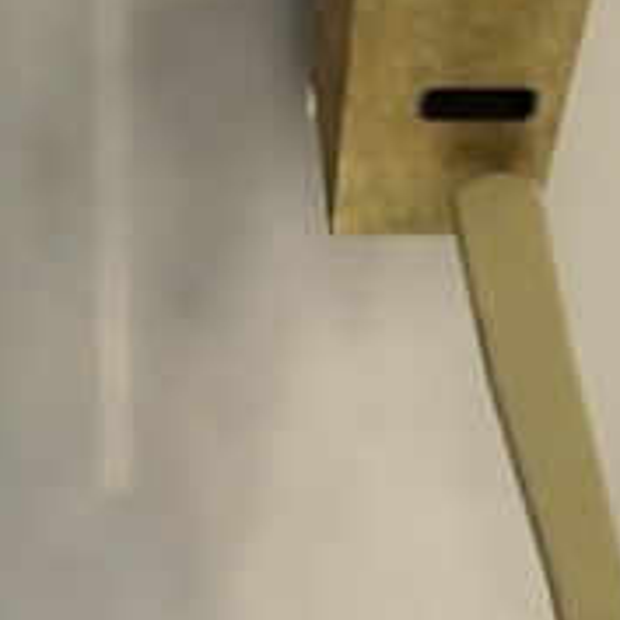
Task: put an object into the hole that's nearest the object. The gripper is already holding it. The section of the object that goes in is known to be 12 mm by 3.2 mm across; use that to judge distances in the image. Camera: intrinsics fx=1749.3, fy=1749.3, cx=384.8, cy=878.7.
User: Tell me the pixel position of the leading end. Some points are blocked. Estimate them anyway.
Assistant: [491, 176]
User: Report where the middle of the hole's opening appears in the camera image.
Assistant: [478, 104]
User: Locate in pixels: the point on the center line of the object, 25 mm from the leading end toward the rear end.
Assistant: [518, 334]
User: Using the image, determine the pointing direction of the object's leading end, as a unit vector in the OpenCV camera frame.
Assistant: [-0.11, -0.92, 0.39]
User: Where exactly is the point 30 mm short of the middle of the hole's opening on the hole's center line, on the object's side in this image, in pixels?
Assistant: [509, 302]
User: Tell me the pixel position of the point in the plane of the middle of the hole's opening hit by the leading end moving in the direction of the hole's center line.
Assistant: [489, 163]
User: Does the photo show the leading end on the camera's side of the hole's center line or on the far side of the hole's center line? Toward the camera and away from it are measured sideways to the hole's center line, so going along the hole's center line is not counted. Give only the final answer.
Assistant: Far side
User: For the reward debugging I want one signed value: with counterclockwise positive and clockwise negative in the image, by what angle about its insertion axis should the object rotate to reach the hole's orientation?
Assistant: -6°
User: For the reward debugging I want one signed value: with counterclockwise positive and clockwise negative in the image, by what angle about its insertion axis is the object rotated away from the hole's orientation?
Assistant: 6°
